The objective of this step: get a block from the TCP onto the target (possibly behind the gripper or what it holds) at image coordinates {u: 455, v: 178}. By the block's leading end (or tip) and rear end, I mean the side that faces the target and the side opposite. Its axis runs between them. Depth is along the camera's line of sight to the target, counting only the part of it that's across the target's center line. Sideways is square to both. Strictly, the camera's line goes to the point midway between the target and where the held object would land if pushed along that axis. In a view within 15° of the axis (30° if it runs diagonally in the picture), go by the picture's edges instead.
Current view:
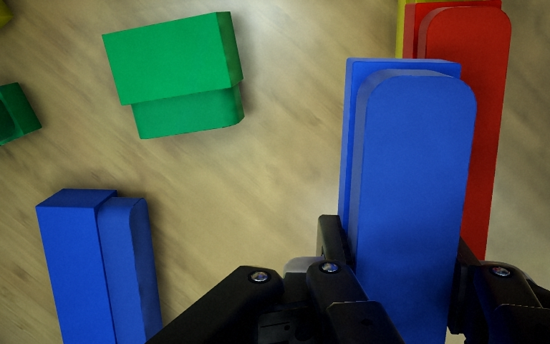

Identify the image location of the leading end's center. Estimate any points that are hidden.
[379, 237]
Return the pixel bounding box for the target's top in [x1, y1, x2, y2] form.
[409, 6, 511, 317]
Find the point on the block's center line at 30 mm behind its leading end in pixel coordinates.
[395, 278]
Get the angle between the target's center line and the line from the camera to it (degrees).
22.7 degrees
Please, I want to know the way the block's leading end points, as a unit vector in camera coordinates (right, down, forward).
[0.04, -0.29, 0.96]
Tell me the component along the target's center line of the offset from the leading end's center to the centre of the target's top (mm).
18.1 mm
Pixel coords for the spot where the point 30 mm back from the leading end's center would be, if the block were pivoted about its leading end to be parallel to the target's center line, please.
[385, 281]
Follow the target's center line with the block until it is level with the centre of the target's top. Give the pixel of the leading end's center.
[376, 217]
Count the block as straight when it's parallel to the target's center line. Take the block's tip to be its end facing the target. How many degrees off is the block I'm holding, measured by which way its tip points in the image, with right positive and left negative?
-6.3°
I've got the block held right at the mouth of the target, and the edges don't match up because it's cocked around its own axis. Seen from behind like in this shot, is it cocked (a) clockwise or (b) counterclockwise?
a
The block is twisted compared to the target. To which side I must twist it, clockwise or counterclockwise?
Counterclockwise
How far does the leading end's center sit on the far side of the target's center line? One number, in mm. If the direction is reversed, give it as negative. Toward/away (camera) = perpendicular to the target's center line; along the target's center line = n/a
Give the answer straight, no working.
+5.8
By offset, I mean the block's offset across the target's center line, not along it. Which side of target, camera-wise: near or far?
Far.
